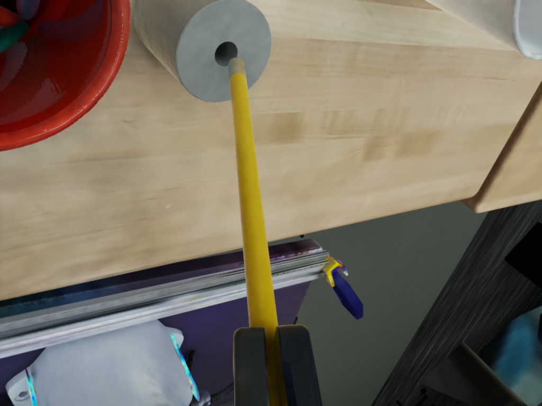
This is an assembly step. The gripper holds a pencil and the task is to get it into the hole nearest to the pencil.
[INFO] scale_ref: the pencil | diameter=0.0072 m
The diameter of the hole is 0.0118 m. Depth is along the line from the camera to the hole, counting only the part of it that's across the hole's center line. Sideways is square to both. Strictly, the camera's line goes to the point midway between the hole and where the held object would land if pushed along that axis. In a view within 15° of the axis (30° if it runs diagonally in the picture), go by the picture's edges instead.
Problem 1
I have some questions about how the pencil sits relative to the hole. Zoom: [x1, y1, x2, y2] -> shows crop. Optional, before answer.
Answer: [170, 0, 290, 120]
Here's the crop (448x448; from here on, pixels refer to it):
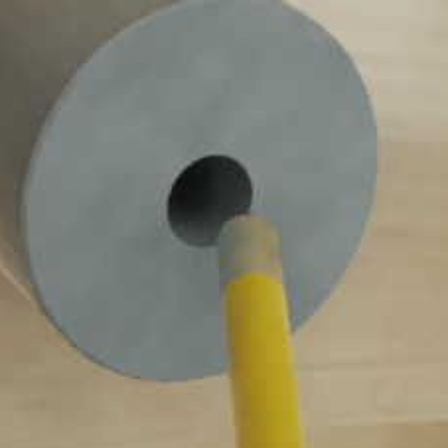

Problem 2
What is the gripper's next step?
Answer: Swing the pencil's back end 20 degrees toward the top of the picture and 16 degrees away from the viewer, pivoting on its leading end. Shift the pencil 3 mm away from the viewer. Then guide it straight in.
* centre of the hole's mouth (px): (210, 202)
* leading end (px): (246, 233)
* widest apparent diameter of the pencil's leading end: 52 px
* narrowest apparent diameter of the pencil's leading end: 47 px
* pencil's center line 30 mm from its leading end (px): (261, 376)
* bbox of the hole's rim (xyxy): [167, 155, 252, 247]
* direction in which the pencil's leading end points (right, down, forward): [-0.10, -0.70, 0.70]
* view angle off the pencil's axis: 29 degrees
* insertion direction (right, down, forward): [-0.52, -0.58, 0.63]
